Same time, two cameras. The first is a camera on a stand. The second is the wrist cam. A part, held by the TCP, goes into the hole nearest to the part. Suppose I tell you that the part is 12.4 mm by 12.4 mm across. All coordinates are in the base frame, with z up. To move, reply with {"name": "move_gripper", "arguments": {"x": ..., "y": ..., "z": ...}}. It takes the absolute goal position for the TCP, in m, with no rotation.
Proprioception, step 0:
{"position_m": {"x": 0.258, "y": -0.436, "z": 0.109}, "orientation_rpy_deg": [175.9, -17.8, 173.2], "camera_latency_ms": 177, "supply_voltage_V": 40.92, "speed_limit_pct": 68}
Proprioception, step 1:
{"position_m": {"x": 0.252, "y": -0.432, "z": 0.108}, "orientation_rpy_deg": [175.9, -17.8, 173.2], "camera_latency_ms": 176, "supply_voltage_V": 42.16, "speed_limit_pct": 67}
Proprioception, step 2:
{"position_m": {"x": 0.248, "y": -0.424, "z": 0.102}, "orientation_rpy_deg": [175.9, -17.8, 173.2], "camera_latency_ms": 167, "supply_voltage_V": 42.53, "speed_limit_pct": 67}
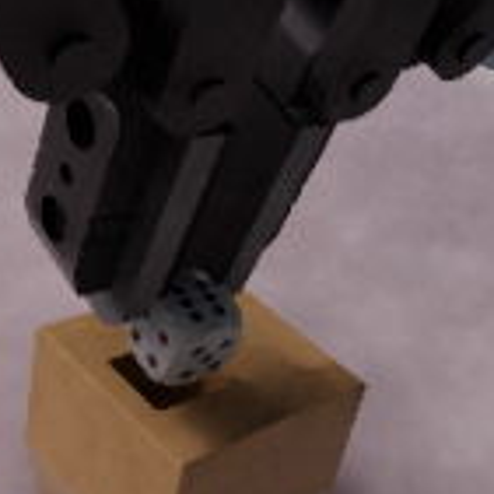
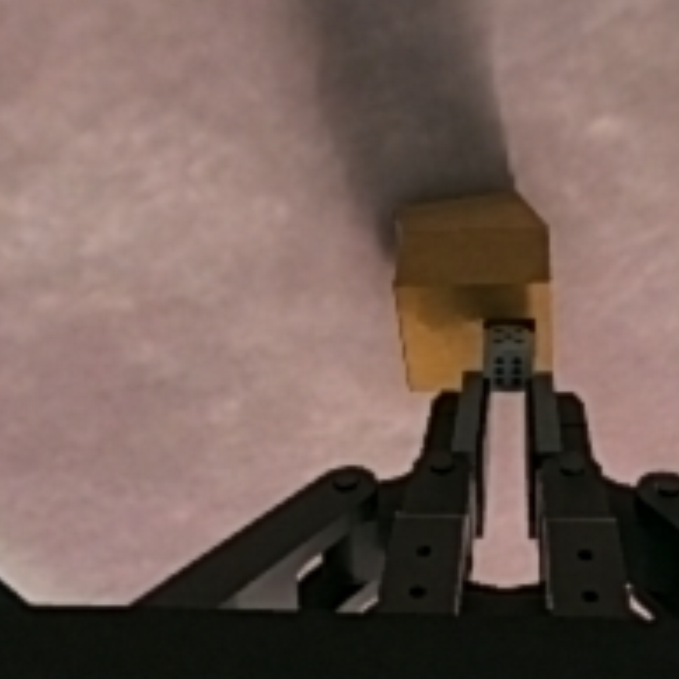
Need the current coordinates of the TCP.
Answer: {"x": 0.248, "y": -0.424, "z": 0.102}
